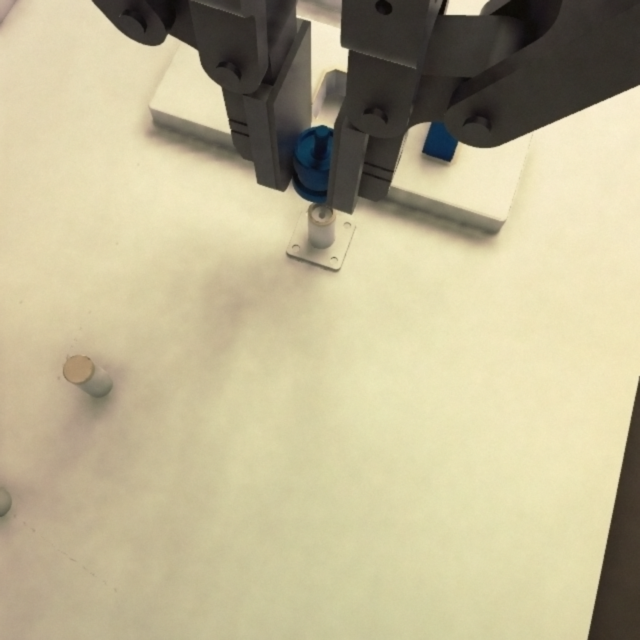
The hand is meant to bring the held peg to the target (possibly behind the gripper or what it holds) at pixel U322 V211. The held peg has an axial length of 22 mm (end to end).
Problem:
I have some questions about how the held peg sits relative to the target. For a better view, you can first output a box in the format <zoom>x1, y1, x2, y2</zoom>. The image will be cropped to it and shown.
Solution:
<zoom>250, 120, 400, 270</zoom>
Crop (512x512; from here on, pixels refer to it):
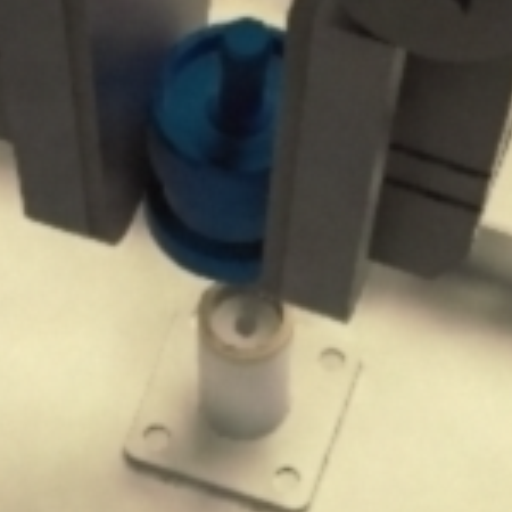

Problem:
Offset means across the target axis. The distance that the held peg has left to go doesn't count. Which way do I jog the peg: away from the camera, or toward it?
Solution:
toward

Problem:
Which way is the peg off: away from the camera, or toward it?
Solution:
away

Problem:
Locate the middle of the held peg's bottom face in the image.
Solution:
(231, 209)

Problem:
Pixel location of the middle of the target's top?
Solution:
(246, 313)

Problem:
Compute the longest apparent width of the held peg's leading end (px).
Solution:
179

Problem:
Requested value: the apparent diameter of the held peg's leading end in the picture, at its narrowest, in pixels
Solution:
153

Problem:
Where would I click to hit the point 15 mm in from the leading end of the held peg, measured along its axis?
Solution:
(239, 95)

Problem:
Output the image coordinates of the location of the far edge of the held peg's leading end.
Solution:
(235, 132)

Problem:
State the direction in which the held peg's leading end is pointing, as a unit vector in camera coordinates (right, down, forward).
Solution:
[-0.04, 0.34, 0.94]

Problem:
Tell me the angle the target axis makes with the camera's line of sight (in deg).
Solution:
28.5

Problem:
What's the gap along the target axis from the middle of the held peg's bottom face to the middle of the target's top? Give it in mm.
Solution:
10 mm

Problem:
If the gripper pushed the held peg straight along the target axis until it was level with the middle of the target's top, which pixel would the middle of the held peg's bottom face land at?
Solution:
(229, 270)

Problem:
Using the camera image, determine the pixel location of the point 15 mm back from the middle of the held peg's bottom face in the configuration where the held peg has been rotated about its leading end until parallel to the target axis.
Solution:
(236, 98)
